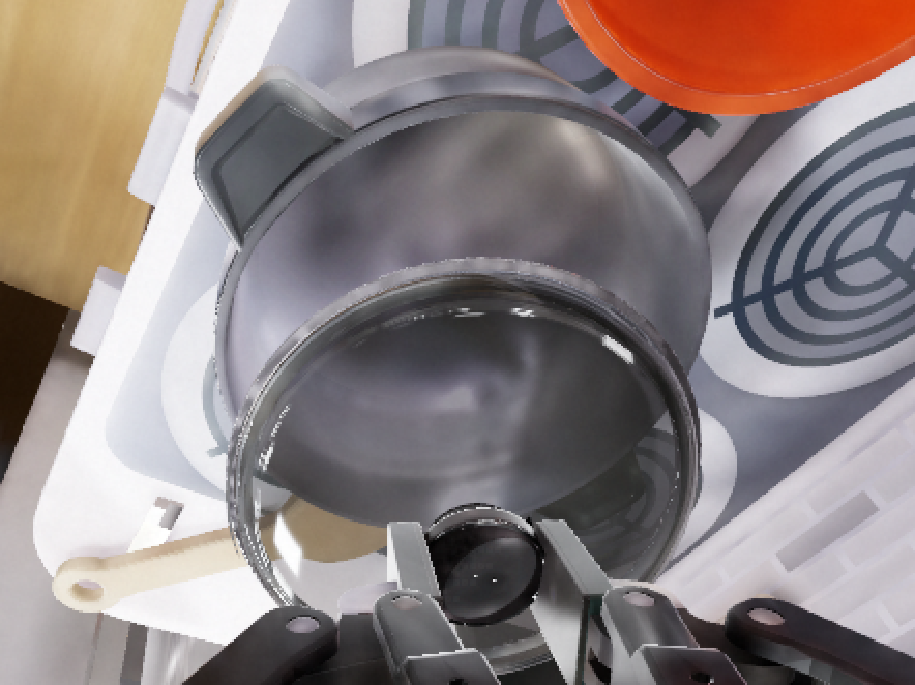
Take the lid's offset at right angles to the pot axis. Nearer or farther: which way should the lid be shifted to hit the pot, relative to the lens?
Nearer
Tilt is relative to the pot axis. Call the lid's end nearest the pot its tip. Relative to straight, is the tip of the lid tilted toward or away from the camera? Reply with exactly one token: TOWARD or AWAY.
AWAY
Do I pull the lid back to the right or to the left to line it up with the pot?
right
